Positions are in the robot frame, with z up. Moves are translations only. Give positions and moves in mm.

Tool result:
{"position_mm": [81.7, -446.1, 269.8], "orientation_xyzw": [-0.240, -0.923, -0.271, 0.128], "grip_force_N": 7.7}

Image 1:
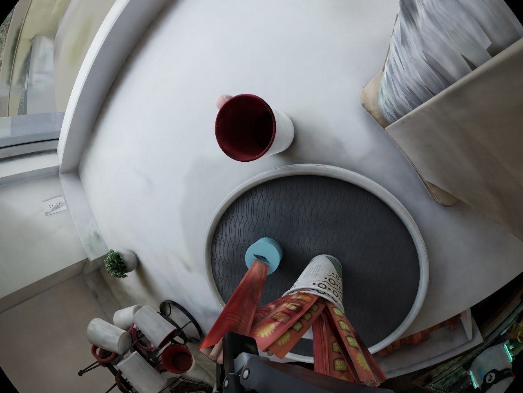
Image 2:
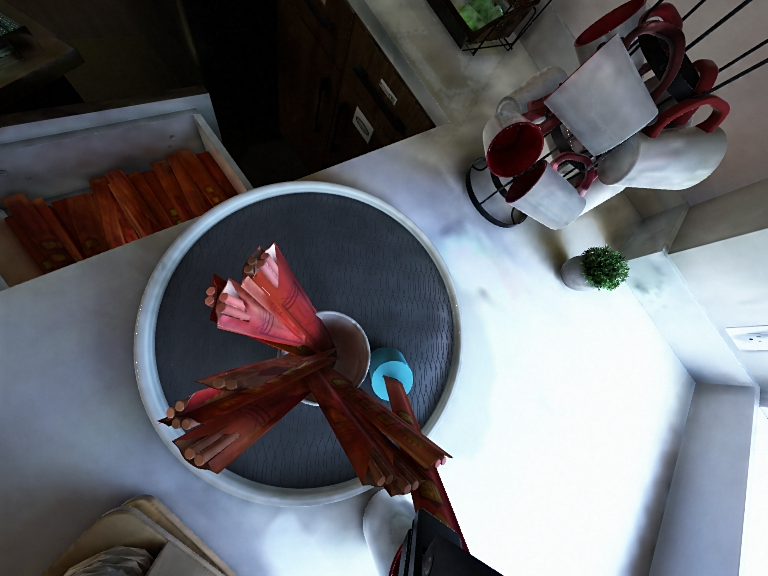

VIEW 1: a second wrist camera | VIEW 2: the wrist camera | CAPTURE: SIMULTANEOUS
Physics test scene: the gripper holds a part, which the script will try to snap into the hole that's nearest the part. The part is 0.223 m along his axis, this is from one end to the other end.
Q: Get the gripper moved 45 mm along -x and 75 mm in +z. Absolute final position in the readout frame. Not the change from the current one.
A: [36.7, -446.1, 344.8]
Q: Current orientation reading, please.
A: [-0.240, -0.923, -0.271, 0.128]
